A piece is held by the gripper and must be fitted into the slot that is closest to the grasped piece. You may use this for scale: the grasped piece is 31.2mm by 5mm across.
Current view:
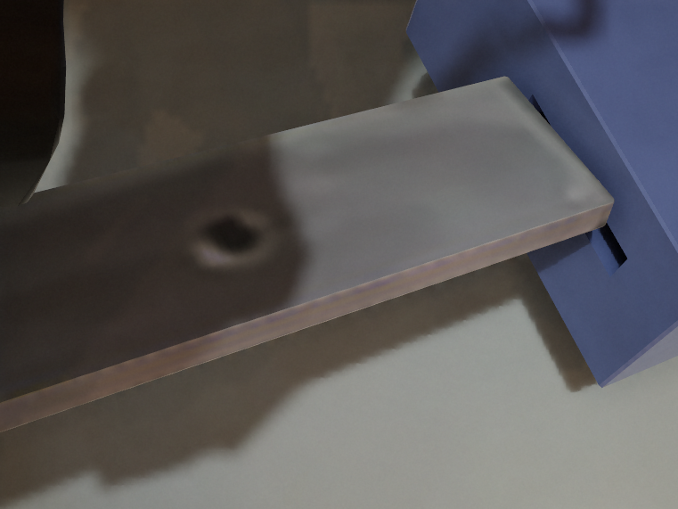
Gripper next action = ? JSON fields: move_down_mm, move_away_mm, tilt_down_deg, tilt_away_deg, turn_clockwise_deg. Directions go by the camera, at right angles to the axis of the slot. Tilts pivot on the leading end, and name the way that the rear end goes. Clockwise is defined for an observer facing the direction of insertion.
{"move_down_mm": 6.5, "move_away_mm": 5.5, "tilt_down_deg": -1, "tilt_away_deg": 0, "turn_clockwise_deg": 16}
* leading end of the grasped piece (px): (557, 145)
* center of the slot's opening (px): (570, 184)
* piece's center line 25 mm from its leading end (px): (419, 185)
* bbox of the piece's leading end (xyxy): [500, 75, 622, 221]
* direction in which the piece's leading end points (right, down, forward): [0.84, -0.32, 0.44]
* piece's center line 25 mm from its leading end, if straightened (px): (418, 183)
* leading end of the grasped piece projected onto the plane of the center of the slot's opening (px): (580, 139)
